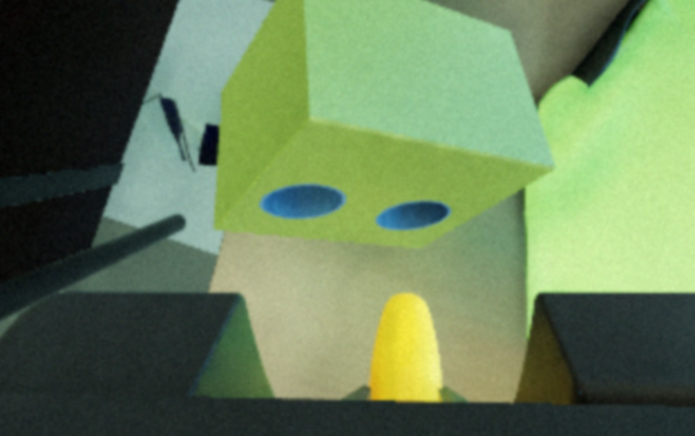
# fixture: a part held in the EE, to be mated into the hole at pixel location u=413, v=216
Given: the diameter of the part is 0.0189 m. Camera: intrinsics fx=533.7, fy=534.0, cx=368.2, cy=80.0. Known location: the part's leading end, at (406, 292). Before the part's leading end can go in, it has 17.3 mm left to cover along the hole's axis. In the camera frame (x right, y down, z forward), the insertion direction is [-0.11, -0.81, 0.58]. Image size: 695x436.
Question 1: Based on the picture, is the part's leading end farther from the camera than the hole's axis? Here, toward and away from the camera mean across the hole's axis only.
Yes

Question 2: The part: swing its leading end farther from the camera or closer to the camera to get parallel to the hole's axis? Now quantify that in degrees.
14° farther

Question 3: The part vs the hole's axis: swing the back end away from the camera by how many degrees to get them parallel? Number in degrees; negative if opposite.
-14

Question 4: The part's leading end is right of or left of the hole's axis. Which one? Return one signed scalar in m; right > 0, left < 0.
-0.0051

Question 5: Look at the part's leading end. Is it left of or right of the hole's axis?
Left

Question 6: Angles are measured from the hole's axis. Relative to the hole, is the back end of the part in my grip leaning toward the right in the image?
No

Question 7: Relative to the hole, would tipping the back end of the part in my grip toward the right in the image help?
Yes

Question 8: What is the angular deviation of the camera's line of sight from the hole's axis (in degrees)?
69

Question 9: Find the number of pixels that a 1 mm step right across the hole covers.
3.6

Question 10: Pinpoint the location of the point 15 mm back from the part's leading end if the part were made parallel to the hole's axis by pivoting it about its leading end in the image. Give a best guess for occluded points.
(414, 352)

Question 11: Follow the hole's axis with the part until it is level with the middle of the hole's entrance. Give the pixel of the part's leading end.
(397, 232)
